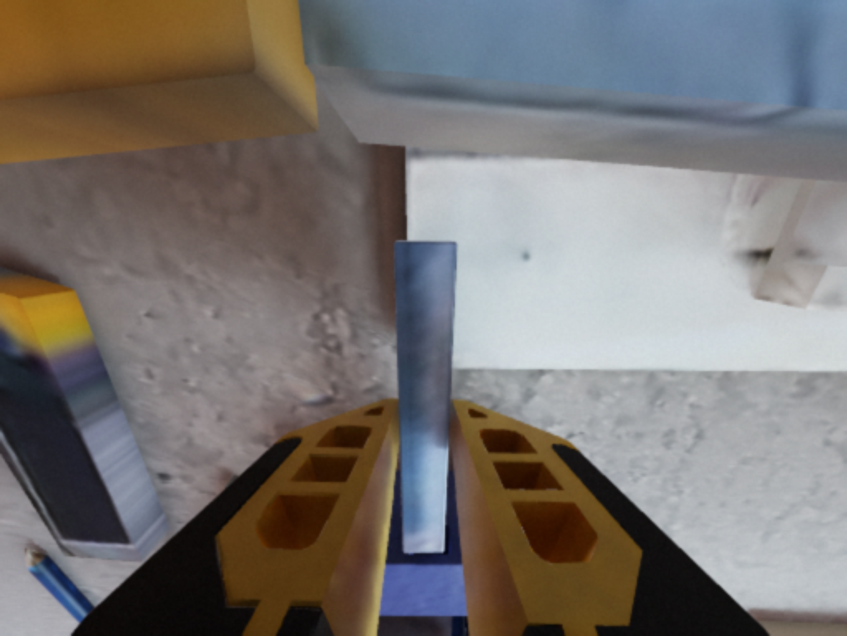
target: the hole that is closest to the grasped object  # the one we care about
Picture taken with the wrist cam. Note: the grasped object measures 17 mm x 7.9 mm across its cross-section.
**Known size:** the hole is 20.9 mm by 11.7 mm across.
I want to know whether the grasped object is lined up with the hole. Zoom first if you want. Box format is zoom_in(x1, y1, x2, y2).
zoom_in(300, 410, 520, 630)
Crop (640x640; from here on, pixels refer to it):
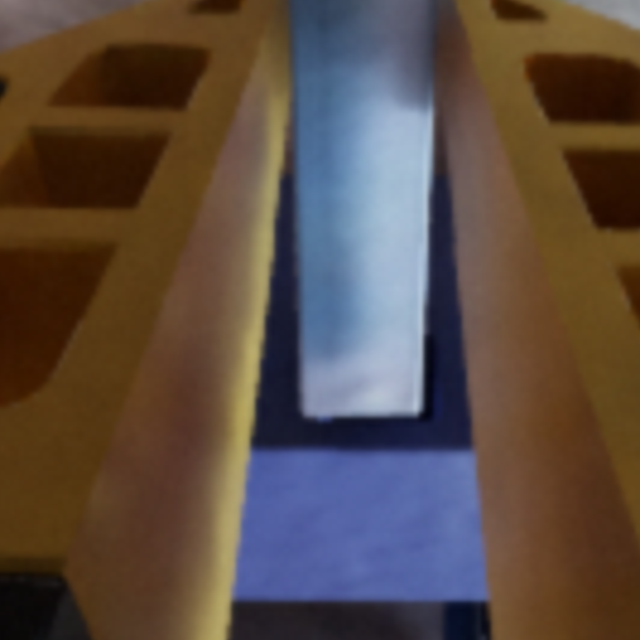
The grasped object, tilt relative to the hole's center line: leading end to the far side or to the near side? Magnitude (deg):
0°
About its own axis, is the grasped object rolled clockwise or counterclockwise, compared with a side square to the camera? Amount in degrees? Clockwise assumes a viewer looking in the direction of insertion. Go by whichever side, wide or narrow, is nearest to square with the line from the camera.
1° counterclockwise
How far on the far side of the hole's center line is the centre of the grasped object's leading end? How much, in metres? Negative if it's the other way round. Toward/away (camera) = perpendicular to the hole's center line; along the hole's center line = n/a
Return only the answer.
-0.008
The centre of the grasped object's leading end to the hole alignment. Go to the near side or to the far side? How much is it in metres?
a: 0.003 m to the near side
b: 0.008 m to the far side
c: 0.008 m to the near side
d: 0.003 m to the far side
b
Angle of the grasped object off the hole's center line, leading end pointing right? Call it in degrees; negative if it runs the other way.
0
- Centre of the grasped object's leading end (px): (360, 386)
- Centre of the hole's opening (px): (374, 375)
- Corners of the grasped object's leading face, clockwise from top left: (303, 356), (416, 354), (421, 417), (300, 419)
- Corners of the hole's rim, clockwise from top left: (311, 335), (436, 336), (443, 420), (306, 419)
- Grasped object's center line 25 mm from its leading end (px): (361, 259)
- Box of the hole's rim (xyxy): [306, 335, 443, 420]
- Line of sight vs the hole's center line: 31°
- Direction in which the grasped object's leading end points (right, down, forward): [0.00, 0.95, 0.31]
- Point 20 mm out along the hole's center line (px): (374, 285)
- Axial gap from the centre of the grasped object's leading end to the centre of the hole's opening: 0.011 m
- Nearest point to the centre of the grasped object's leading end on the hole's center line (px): (374, 327)
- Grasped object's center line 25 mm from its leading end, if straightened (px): (360, 260)
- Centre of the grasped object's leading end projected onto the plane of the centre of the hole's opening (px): (360, 435)
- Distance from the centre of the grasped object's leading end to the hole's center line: 0.008 m
